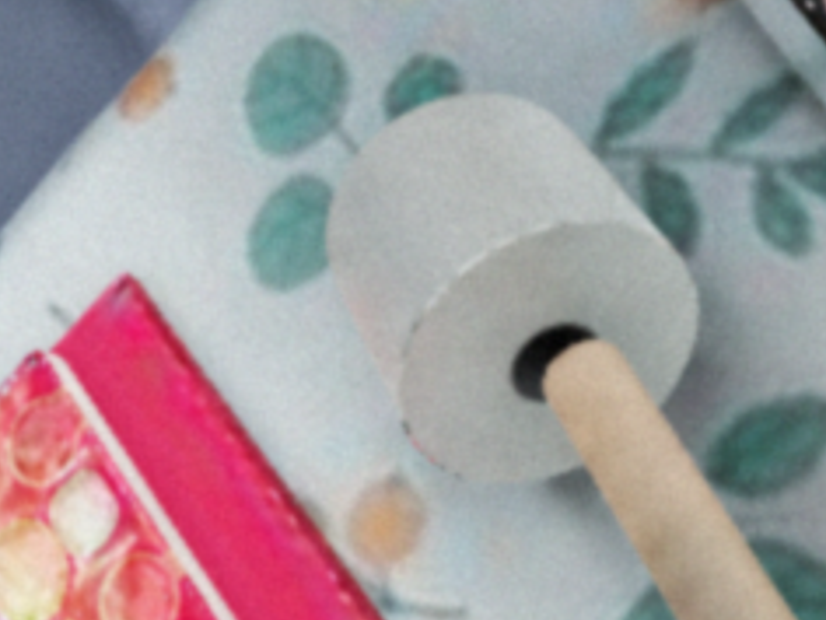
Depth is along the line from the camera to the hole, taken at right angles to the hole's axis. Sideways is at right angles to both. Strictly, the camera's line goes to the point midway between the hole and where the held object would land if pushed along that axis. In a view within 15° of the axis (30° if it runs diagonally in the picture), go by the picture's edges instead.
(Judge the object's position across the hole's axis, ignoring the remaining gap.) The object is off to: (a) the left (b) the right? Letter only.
b
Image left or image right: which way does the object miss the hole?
Image right
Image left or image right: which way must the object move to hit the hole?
Image left
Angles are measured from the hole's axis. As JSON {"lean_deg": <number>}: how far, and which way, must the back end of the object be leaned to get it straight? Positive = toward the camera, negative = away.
{"lean_deg": 12}
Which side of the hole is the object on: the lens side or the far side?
the lens side
